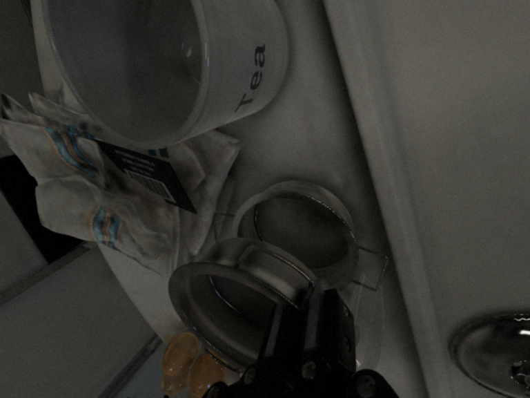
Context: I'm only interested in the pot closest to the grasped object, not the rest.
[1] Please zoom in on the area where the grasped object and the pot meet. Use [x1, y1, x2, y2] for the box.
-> [130, 148, 380, 398]
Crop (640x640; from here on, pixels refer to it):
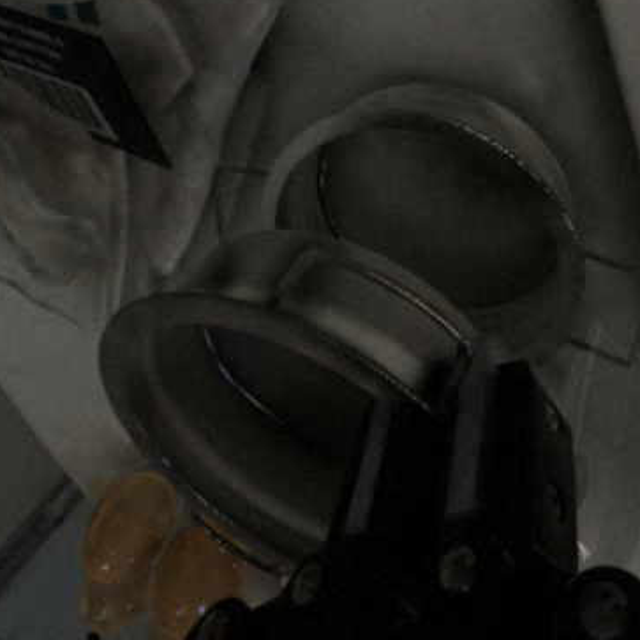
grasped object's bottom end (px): (341, 360)
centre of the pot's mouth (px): (407, 262)
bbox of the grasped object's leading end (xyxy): [198, 225, 512, 473]
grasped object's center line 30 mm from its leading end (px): (284, 469)
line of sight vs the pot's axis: 41.7 degrees
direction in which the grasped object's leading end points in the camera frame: [0.40, -0.51, 0.76]
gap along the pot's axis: 39 mm
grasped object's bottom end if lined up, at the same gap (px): (360, 358)
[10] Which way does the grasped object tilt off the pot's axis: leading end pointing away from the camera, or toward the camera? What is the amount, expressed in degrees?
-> toward, 5.5 degrees
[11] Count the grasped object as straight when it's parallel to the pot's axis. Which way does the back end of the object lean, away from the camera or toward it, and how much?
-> Away from the camera, 5.5 degrees.
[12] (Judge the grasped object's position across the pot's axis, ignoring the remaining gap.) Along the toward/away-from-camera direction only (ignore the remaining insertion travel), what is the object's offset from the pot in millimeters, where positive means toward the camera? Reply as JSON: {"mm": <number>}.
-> {"mm": -4}
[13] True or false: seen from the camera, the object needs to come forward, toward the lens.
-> True
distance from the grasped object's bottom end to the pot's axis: 6 mm
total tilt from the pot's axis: 5.5 degrees
